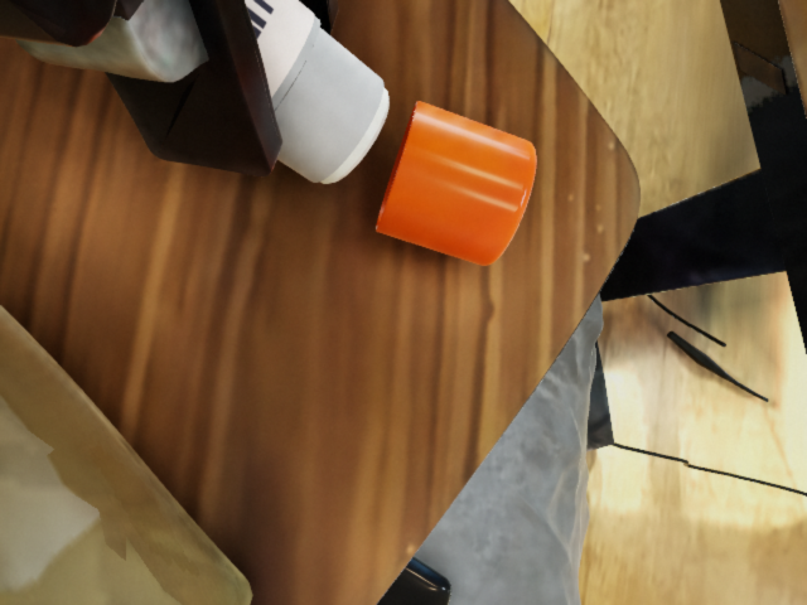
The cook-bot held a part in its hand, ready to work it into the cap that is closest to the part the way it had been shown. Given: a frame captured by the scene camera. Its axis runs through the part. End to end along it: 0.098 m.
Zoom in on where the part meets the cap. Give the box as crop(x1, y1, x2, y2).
crop(230, 0, 480, 250)
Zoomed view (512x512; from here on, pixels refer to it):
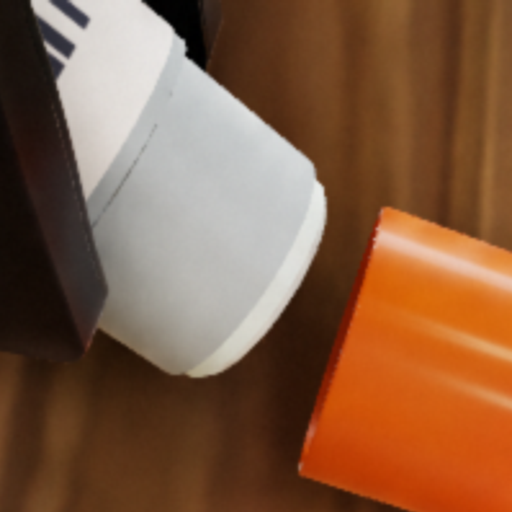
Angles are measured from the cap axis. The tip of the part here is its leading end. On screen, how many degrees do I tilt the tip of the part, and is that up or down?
16°, up
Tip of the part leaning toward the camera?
No
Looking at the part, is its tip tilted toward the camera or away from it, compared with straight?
away
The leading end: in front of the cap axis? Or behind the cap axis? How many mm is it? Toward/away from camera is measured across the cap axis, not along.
Hard to tell from this view: somewhere between 20.0 mm in front and 8.0 mm behind. A closer look or another angle would help.
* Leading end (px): (259, 285)
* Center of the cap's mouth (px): (338, 344)
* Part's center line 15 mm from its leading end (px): (132, 191)
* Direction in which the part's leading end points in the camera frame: [0.75, 0.43, 0.51]
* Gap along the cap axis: 9.2 mm
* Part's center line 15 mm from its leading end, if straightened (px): (113, 234)
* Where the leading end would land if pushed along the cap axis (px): (347, 316)
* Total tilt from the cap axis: 26°
